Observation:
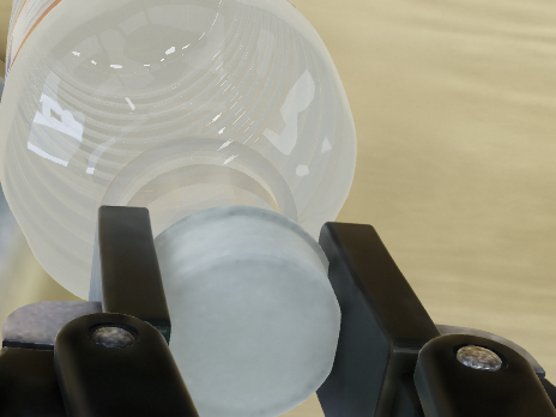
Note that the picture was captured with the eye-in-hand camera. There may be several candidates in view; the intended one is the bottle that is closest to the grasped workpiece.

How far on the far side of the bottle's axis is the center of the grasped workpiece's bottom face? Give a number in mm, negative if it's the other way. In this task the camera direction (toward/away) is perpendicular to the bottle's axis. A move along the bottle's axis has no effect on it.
3.0

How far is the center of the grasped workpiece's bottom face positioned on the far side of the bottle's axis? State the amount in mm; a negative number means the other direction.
3.0

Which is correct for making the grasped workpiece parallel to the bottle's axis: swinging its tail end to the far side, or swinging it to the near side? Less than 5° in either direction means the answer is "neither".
neither
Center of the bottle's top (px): (205, 265)
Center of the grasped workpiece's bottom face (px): (229, 299)
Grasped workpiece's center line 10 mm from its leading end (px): (240, 335)
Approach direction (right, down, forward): [-0.01, -0.44, 0.90]
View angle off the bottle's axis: 27°
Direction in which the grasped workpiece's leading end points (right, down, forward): [-0.02, -0.44, 0.90]
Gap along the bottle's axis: 6.1 mm
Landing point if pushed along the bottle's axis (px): (223, 280)
